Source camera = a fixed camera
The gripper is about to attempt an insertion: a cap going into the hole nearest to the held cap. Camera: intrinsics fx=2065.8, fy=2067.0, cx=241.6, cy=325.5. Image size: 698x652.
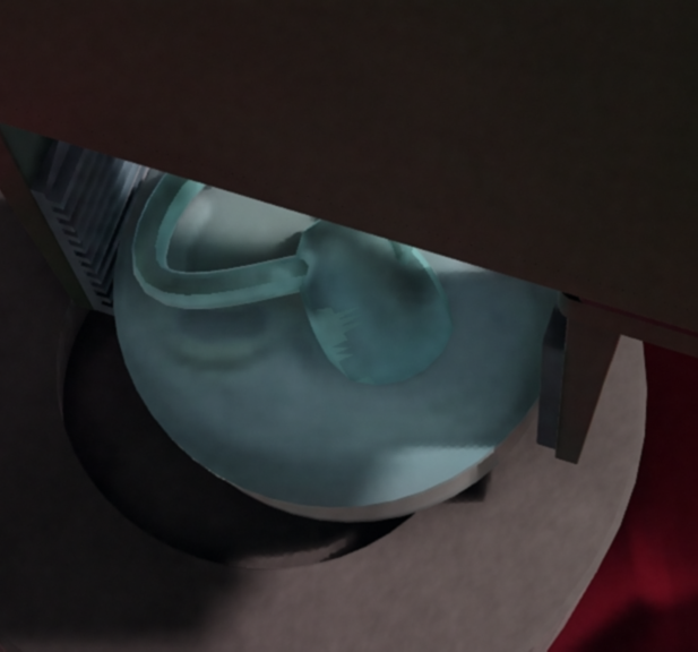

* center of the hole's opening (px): (266, 365)
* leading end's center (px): (353, 319)
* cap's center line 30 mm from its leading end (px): (333, 263)
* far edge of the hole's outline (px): (287, 179)
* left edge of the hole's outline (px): (57, 343)
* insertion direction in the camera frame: [-0.01, 0.39, 0.92]
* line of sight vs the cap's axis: 16.4 deg
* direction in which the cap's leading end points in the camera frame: [0.15, 0.26, 0.95]
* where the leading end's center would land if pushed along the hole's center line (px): (351, 339)
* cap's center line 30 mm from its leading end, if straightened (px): (366, 235)
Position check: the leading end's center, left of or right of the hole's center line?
right
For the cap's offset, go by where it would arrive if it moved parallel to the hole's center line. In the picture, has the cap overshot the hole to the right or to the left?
It has overshot to the right.
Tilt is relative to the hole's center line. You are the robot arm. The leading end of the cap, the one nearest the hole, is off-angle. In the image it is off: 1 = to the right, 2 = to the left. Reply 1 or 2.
1
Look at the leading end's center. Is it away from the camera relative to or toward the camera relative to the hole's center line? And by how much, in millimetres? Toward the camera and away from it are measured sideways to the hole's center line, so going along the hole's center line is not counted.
away, 5.9 mm
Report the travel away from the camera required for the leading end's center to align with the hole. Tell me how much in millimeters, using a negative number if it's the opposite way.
-5.9
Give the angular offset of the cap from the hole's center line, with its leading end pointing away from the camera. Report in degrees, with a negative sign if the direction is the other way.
8.8
